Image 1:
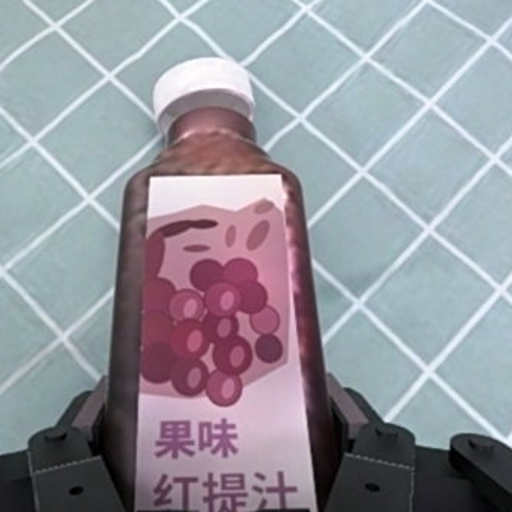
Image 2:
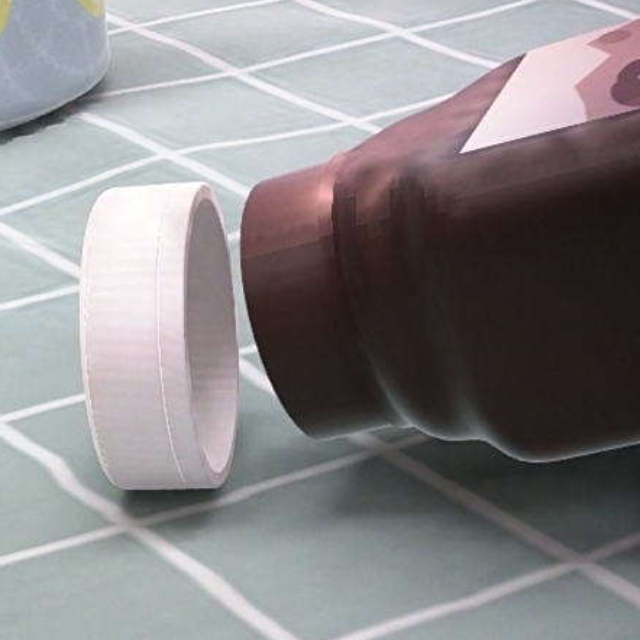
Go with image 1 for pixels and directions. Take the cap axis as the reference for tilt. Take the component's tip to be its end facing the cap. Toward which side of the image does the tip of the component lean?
Right

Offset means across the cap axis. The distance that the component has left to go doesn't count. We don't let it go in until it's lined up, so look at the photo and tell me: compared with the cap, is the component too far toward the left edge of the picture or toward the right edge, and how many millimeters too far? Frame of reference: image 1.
Toward the right edge, 0.7 mm

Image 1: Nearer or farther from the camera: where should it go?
farther

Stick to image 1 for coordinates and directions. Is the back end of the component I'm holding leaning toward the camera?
Yes.
